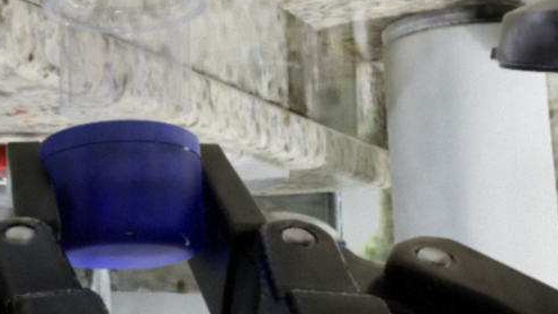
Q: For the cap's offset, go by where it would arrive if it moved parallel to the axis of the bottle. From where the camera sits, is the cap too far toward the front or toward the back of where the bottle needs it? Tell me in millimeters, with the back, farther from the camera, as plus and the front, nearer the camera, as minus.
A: +4.6 mm
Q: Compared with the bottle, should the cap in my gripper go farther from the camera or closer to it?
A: It should go closer to the camera.
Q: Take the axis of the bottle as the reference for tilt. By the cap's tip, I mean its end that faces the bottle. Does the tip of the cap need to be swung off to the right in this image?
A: Yes.
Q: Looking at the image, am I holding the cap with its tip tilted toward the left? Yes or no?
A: Yes
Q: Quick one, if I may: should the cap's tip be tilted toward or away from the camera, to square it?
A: Toward
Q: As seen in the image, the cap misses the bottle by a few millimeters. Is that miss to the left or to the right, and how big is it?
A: To the left, 1.4 mm
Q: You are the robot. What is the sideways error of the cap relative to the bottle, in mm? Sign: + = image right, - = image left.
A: -1.4 mm
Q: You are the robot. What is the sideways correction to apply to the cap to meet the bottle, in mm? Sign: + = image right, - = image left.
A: +1.4 mm
